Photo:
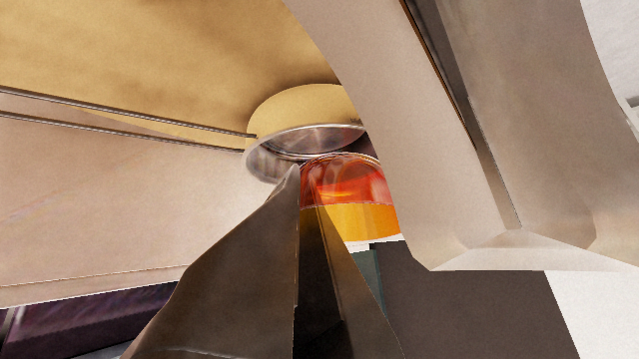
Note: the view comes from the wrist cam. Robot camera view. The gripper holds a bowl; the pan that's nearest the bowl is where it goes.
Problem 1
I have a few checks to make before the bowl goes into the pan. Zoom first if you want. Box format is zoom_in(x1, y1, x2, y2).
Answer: zoom_in(120, 10, 460, 350)
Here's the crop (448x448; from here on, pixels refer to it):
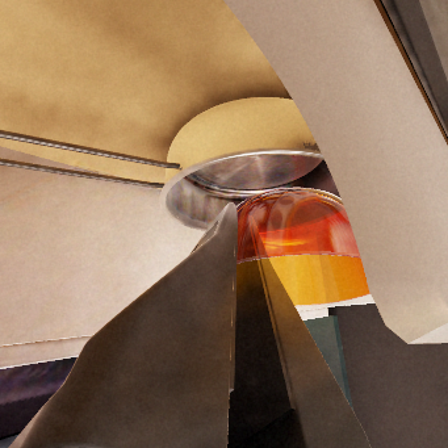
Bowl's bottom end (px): [287, 217]
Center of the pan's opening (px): [262, 207]
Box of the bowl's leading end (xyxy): [233, 184, 344, 240]
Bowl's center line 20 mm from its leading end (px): [291, 257]
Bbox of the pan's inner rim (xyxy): [166, 155, 356, 233]
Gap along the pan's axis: 10.3 mm
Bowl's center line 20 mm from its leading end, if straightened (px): [293, 259]
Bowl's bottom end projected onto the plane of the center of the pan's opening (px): [285, 197]
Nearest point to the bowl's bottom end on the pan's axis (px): [263, 226]
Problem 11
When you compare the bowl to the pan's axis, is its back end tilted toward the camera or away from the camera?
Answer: Toward
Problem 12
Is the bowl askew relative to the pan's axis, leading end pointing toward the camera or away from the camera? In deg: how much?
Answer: Away, 10 degrees
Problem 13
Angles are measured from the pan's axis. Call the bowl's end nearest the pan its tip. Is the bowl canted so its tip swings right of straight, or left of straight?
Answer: Right
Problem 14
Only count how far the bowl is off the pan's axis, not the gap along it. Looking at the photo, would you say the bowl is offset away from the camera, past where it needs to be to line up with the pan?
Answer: No
